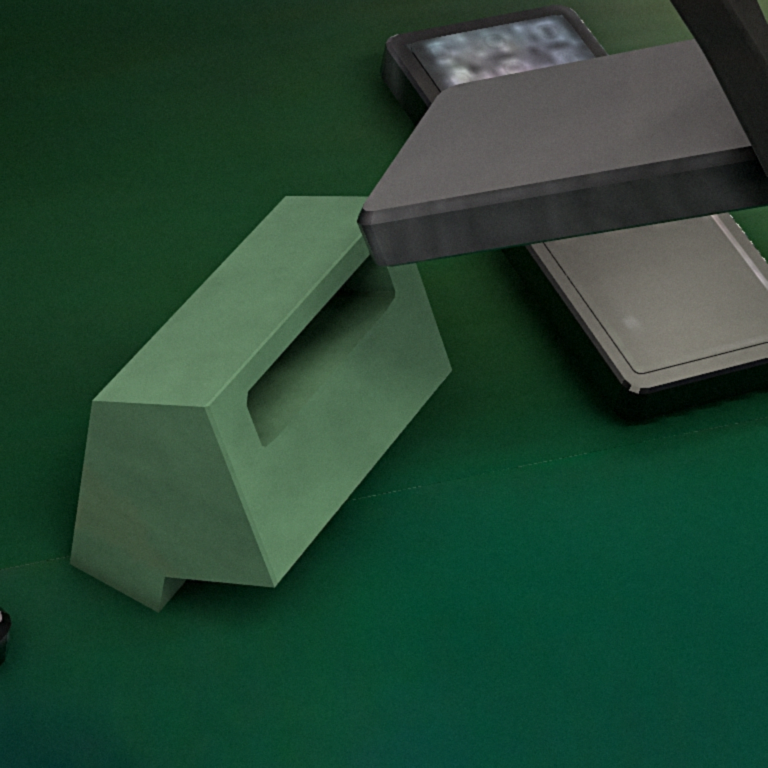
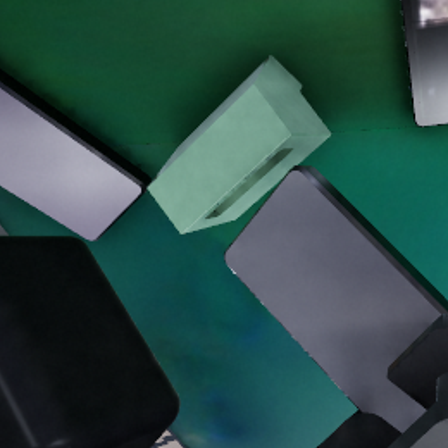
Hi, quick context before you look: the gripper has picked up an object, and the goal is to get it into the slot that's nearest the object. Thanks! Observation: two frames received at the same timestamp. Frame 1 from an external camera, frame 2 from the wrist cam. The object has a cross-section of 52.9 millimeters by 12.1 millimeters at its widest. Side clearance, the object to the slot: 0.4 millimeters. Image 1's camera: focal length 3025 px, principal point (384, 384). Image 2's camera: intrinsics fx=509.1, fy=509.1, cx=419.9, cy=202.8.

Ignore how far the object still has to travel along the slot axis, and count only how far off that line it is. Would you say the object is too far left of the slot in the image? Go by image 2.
Yes
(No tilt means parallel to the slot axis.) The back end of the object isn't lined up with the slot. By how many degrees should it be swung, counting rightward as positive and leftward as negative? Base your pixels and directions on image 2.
-6°
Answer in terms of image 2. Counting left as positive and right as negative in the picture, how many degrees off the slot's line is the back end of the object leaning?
-6°
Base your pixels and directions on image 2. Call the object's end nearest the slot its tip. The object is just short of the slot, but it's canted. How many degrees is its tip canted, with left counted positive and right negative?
+6°
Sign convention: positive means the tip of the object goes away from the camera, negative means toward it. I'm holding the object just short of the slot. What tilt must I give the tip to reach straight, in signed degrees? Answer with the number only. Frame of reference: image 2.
-9
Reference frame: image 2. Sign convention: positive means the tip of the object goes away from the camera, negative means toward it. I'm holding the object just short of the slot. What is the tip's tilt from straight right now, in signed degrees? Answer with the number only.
9
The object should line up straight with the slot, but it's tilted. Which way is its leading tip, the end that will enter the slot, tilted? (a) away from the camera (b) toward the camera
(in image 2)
a
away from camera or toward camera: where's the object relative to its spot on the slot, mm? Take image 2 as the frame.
toward camera, 33.3 mm
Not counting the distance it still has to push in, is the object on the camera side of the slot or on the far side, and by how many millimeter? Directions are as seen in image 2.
On the camera side, 33.3 mm.
